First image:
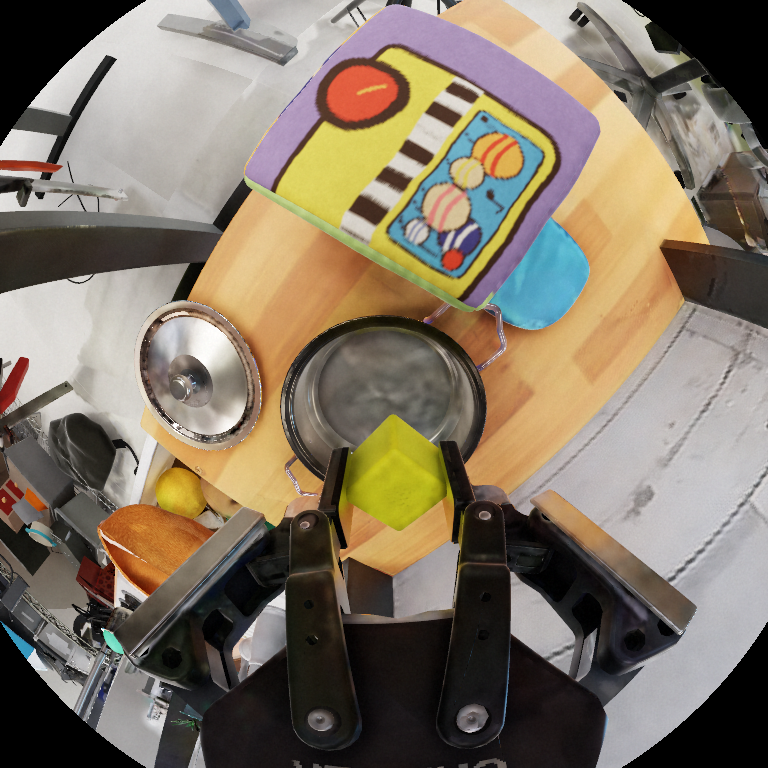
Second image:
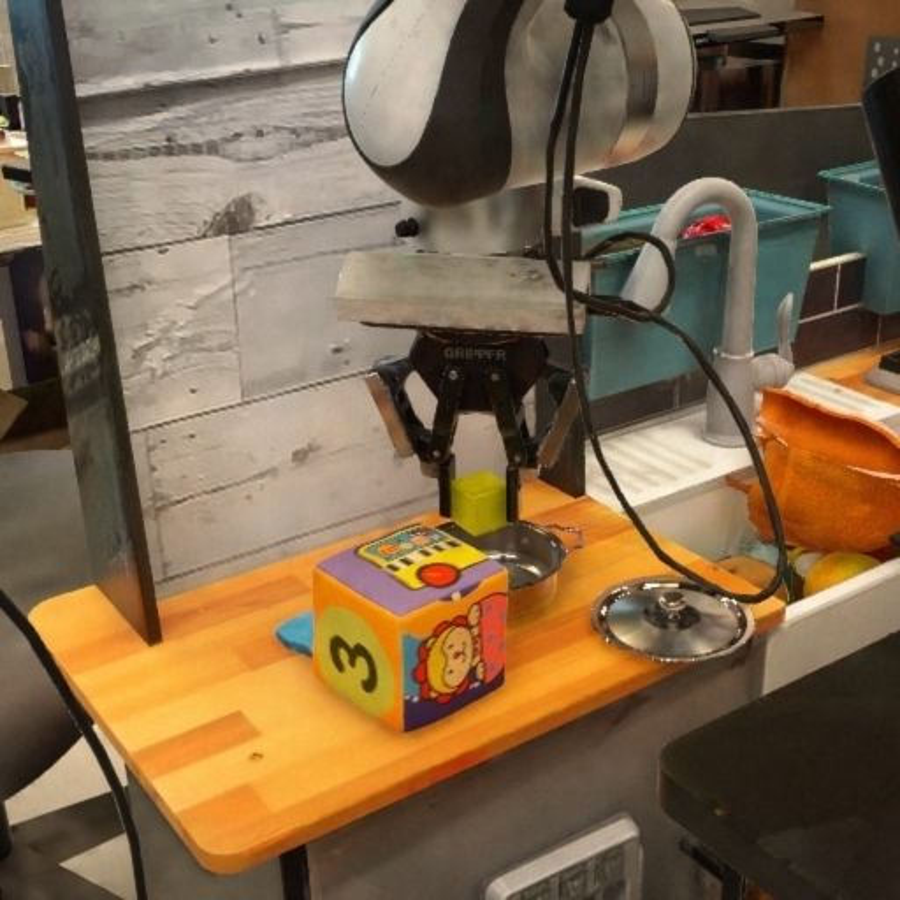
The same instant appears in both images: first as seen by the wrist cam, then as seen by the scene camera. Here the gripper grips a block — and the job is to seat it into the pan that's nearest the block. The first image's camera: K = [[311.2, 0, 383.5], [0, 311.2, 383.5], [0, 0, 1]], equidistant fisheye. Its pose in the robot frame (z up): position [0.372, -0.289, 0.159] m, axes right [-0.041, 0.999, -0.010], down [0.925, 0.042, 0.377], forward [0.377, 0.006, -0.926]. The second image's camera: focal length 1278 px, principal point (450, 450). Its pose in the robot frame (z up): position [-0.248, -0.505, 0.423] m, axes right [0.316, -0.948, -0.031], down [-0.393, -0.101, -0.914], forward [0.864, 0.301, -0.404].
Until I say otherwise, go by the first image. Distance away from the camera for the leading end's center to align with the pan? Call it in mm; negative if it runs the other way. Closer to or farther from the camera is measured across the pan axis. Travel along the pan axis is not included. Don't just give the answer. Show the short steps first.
The first image: leading end at (395, 452), pan at (382, 421)
The second image: leading end at (480, 523), pan at (487, 551)
Let g be the gap along the axis, d the offset away from the first image's camera, and s the offset to the right in the first image
s ≈ 5.6 mm
In the first image it looks 13.4 mm out along the axis: 0.49 g + 0.87 d - 0.03 s = 13.4
In the second image it looks 18.4 mm out along the axis: 0.88 g + 0.46 d + 0.12 s = 18.4
Solving: g = 17.0 mm, d = 6.0 mm
Final answer: -6.0
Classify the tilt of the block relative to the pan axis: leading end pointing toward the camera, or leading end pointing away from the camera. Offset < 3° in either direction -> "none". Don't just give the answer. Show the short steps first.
Leading end at (395, 452)
20 mm back along its center line: (396, 481)
If it were straight, that would be at (396, 482)
The difference has a component of 0.9 px toward the camera
At about 1.98 px/mm, that's 0.9 / 1.98 = 0.5 mm
Its tail end leans asin(0.5 / 20) = 1° that way, so its leading end points away from the camera
Final answer: none
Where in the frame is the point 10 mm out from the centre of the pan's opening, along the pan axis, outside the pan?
(382, 432)
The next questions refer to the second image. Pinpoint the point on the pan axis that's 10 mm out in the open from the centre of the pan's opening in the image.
(487, 537)
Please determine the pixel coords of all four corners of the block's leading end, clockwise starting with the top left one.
(449, 520), (486, 508), (512, 525), (474, 538)
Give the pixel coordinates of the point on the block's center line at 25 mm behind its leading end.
(479, 488)
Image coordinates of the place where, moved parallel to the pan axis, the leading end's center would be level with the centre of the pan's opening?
(481, 546)
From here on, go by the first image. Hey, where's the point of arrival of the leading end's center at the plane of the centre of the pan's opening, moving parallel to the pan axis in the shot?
(394, 432)
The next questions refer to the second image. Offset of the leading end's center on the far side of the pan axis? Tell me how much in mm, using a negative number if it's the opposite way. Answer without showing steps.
7.3
